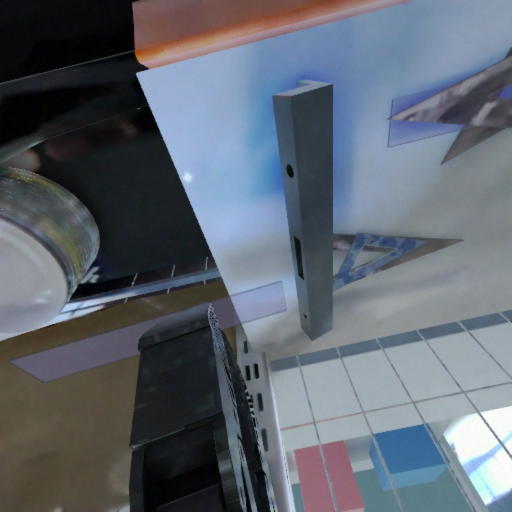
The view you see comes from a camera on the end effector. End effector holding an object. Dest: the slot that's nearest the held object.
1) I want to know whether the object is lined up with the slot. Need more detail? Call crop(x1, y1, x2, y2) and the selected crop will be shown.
crop(200, 200, 350, 350)
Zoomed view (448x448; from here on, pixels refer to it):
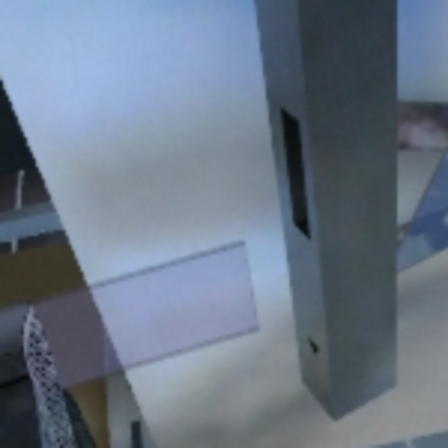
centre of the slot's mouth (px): (296, 176)
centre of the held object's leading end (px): (251, 287)
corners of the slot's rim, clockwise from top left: (280, 106), (299, 121), (310, 240), (293, 223)
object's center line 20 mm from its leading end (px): (159, 314)
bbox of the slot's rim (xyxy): [280, 106, 310, 240]
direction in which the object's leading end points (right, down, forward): [0.96, -0.27, 0.05]

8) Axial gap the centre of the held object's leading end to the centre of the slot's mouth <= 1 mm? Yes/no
no
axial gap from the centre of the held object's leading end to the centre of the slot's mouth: 19.5 mm
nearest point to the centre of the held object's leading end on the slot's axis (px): (217, 214)
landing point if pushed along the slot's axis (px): (329, 248)
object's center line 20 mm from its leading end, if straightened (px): (167, 331)

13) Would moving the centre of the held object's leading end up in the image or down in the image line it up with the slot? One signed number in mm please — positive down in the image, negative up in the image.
-16.8

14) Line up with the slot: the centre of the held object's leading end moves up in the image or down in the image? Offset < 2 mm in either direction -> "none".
up

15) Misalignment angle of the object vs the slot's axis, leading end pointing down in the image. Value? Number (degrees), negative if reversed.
10

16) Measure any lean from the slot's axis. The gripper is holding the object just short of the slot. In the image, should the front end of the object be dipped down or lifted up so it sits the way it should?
up

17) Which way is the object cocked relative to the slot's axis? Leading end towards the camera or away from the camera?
towards
